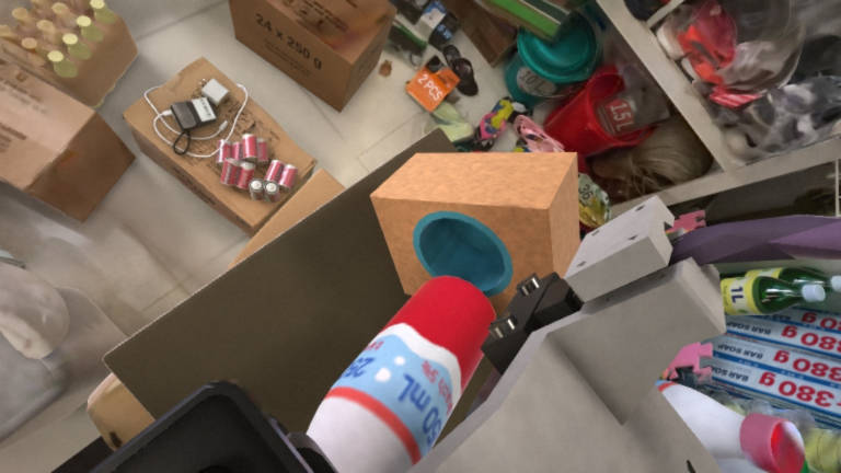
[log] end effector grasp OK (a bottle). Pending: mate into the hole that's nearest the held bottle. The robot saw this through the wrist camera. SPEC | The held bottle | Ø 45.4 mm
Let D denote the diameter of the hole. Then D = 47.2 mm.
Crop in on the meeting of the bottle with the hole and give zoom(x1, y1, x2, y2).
zoom(240, 113, 600, 473)
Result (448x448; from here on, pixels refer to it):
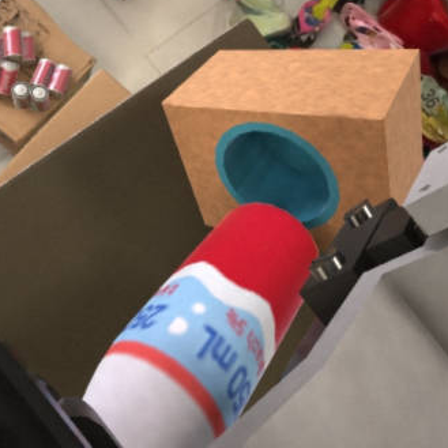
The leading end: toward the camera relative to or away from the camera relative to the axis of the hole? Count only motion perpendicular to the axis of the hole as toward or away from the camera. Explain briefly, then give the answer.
Leading end at [271, 243], hole at [273, 179]
Gap along the axis ≈ 9.7 mm
Pushed straight in, it lands at [281, 228]
Its miss has a component of 37.5 px away from the camera
Scale that way ≈ 1.49 px/mm
Offset = 37.5 / 1.49 = 25.2 mm
Final answer: Away
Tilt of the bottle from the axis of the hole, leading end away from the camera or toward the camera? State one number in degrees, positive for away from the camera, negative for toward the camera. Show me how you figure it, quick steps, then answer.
If it were straight, the bottle would be seen about 55° from end-on
It's seen about 46° from end-on
Its back end leans 55 - 46 = 9° toward the camera, so its leading end points away from the camera
Final answer: +9
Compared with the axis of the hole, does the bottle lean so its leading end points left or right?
Right
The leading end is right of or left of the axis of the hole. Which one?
Right
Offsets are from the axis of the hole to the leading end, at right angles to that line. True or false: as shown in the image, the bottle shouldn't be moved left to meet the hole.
False
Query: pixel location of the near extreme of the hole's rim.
[295, 142]
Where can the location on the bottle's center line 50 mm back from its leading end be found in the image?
[212, 326]
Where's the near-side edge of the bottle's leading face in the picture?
[293, 212]
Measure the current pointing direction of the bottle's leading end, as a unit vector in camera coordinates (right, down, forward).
[0.49, -0.45, 0.74]
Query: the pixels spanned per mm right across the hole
2.4
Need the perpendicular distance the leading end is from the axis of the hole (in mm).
28.8 mm
